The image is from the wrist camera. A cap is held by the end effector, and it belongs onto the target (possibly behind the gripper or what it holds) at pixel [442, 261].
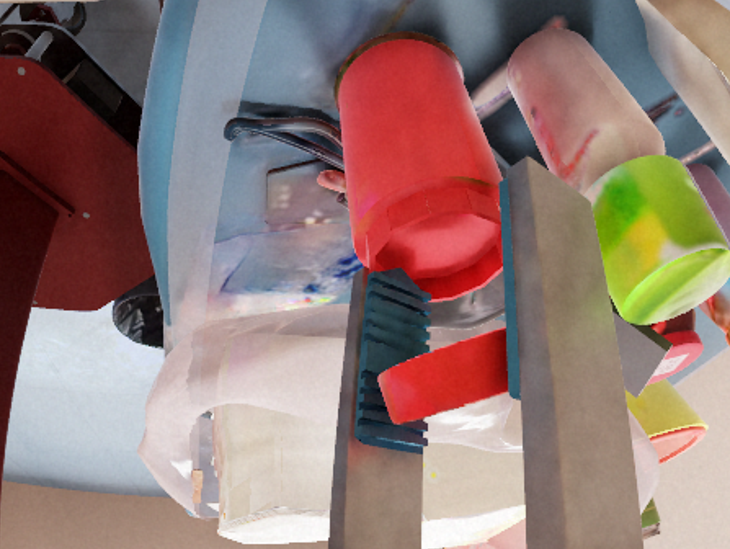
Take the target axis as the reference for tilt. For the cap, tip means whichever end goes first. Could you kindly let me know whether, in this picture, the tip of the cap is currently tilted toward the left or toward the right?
The tip is tilted toward the left.
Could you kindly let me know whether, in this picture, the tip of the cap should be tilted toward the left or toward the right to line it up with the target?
The tip should be tilted toward the right.
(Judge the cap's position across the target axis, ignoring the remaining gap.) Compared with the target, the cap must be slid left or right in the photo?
Left
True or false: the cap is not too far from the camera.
True
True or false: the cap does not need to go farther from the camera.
False
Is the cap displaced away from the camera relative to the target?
No
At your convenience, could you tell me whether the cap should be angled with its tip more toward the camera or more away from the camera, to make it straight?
Away
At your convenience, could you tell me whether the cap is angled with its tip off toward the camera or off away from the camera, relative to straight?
Toward
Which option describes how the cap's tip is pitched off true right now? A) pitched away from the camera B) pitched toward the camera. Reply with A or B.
B
